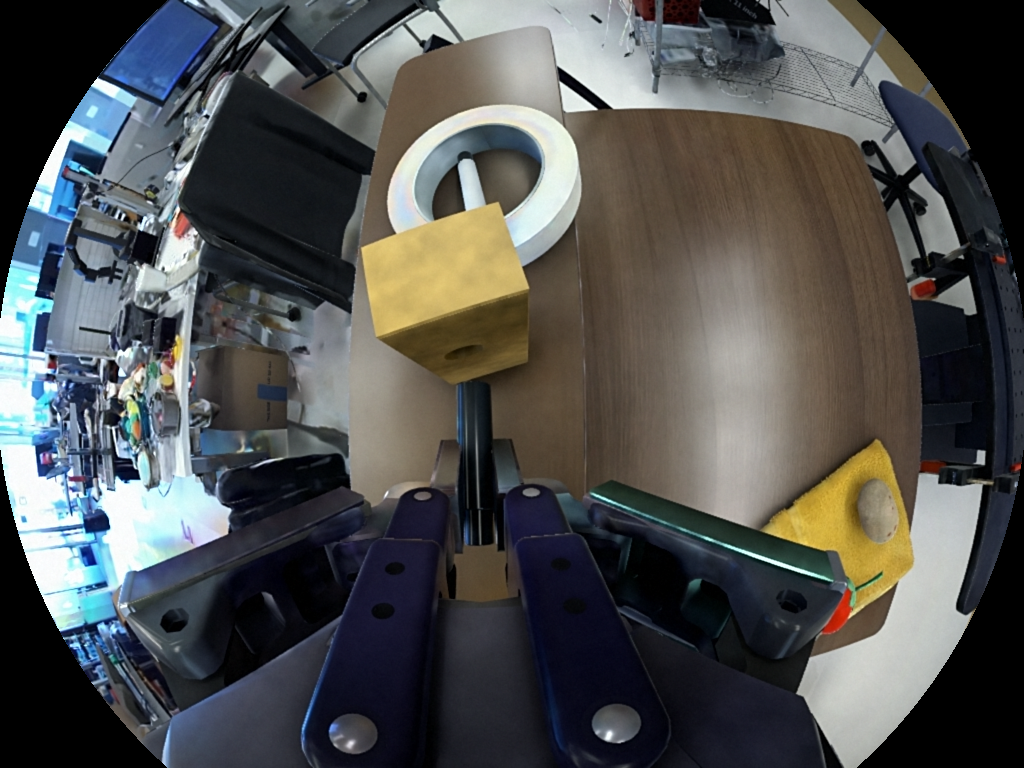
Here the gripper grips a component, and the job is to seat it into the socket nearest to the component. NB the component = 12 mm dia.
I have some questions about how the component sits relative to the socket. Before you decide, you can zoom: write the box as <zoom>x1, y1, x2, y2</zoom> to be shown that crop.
<zoom>360, 330, 590, 560</zoom>
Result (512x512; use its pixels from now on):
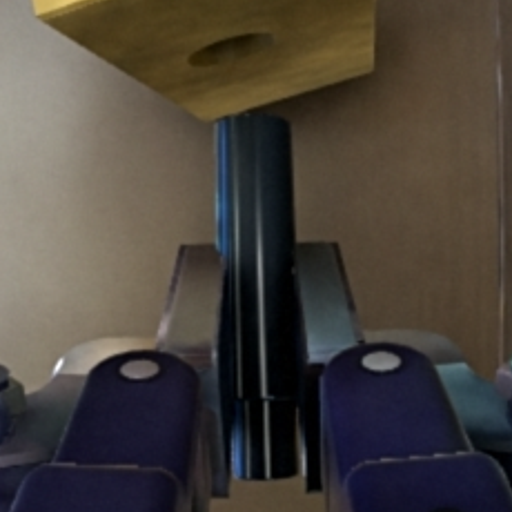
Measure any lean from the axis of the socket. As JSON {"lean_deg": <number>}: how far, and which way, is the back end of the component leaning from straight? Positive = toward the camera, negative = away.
{"lean_deg": 10}
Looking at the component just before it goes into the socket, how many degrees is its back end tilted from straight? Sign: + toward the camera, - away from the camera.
+10°
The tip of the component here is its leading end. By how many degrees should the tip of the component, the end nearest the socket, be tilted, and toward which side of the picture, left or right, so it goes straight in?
14° to the left
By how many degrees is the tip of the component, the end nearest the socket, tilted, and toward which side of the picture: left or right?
14° to the right
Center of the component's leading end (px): [253, 125]
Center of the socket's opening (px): [231, 50]
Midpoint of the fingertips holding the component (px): [263, 303]
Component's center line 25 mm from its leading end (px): [258, 284]
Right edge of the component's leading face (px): [291, 123]
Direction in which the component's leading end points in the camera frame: [-0.05, -0.95, 0.32]
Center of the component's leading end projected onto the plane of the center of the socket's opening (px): [231, 46]
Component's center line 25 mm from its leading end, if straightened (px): [298, 279]
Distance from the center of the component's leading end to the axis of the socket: 2 mm
